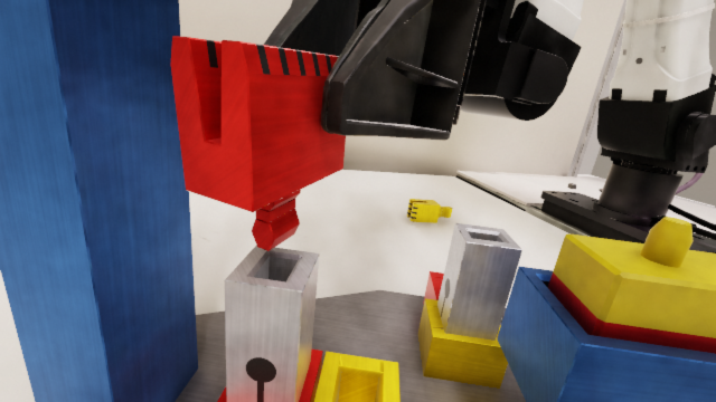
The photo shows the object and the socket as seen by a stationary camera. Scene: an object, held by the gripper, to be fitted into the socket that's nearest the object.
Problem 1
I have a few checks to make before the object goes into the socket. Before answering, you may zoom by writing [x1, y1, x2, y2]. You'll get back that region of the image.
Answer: [150, 70, 410, 330]
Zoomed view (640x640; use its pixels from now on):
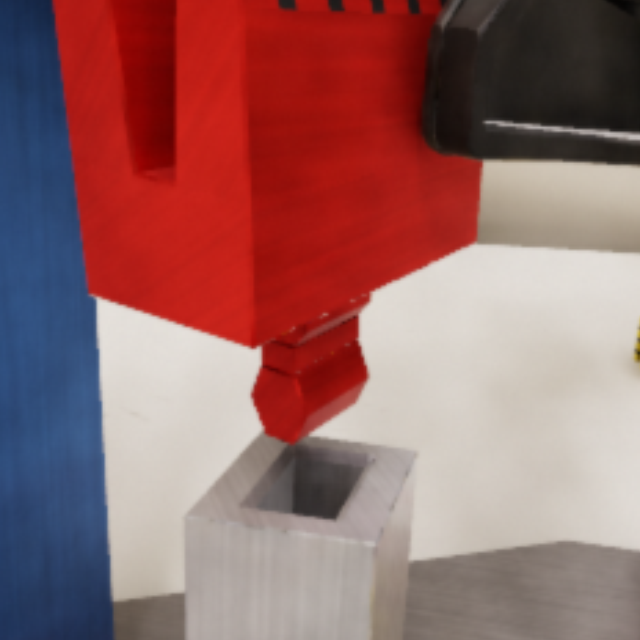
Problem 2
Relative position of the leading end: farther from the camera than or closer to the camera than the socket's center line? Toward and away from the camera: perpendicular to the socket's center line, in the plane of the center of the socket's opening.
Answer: farther
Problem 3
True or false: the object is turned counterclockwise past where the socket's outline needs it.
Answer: False
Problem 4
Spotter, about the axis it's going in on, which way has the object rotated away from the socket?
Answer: Clockwise
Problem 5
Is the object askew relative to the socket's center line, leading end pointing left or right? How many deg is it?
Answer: 2 deg right
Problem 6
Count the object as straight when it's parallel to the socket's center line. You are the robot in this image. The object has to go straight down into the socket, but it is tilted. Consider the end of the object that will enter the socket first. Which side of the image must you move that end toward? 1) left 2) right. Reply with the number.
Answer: 1
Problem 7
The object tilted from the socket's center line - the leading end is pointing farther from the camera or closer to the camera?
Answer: farther
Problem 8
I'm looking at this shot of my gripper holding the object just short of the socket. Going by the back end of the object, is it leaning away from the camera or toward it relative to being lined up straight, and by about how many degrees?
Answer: Toward the camera, 5°
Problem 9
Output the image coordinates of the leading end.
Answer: (312, 419)
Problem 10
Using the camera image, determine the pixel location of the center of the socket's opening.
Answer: (313, 479)
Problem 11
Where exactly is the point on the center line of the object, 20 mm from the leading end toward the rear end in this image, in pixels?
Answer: (311, 261)
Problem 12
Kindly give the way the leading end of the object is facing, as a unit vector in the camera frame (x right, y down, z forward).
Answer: [-0.09, 0.92, 0.39]
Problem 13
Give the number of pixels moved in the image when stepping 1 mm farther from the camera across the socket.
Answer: 4.3
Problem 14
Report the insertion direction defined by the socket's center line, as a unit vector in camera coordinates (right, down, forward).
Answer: [-0.11, 0.95, 0.31]
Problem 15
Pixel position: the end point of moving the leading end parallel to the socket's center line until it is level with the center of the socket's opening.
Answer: (310, 466)
